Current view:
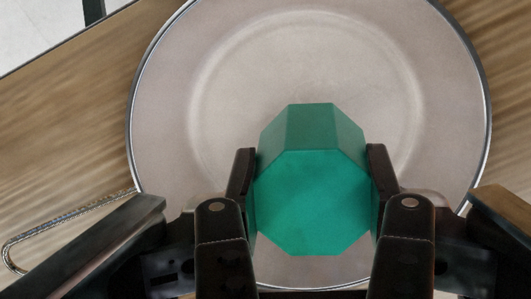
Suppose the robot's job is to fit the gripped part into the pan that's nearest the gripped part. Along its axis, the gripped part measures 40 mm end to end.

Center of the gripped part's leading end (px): (311, 150)
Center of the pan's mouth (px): (307, 146)
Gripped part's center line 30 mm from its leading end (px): (312, 189)
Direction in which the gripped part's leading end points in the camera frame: [0.07, -0.42, 0.91]
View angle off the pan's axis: 25.0°
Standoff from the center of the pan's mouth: 4.1 mm
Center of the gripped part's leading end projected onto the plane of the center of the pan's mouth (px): (310, 145)
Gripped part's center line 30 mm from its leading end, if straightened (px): (318, 190)
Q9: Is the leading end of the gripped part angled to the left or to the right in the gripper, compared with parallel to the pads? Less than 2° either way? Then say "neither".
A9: neither
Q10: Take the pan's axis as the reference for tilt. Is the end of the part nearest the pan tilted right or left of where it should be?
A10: right
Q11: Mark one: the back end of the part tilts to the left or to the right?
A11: left
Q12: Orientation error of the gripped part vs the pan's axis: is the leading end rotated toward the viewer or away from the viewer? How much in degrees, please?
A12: Away, 0.9°
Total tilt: 3.4°
